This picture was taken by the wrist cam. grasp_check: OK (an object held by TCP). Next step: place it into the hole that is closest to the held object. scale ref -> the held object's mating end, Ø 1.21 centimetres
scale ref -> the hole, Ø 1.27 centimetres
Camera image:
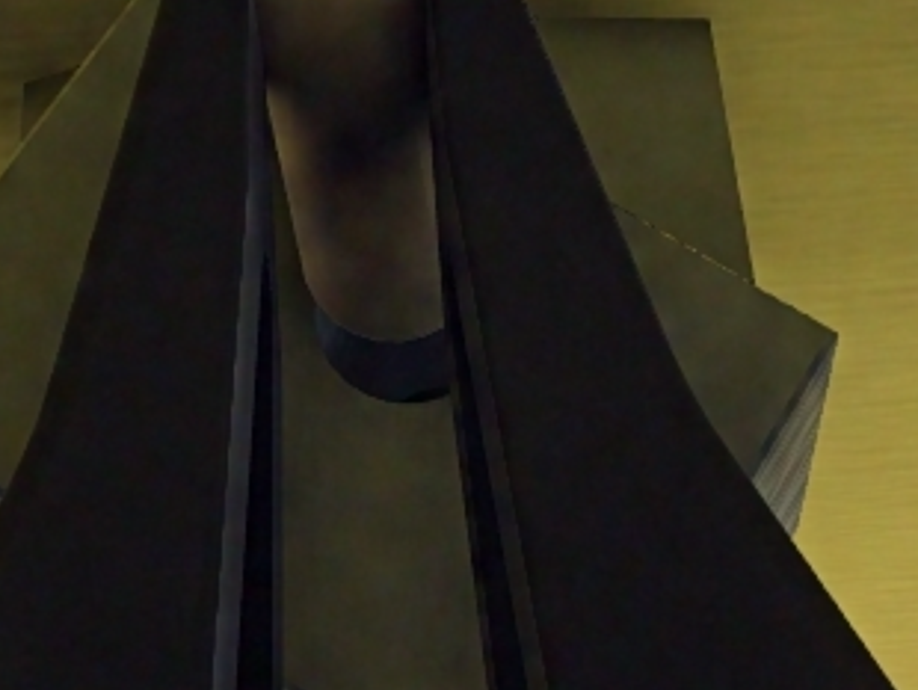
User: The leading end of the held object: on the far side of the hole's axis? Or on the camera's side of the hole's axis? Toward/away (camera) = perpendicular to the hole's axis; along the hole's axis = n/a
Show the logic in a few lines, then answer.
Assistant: Leading end at (396,264), hole at (410,310)
Gap along the axis ≈ 2.3 mm
Pushed straight in, it lands at (398,276)
Its miss has a component of 35.3 px away from the camera
Scale that way ≈ 14.19 px/mm
Offset = 35.3 / 14.19 = 2.5 mm
=> far side

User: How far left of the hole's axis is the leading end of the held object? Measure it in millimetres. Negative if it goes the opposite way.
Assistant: 0.3

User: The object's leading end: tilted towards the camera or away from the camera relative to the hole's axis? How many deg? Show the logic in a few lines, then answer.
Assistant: If it were straight, the object would be seen about 21° from end-on
It's seen about 22° from end-on
Its back end leans 22 - 21 = 1° away from the camera, so its leading end points towards the camera
=> towards, 1 deg
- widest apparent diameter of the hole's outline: 193 px
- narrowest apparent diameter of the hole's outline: 182 px
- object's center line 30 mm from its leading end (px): (363,69)
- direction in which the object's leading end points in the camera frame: [0.03, 0.51, 0.86]
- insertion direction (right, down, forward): [0.05, 0.49, 0.87]
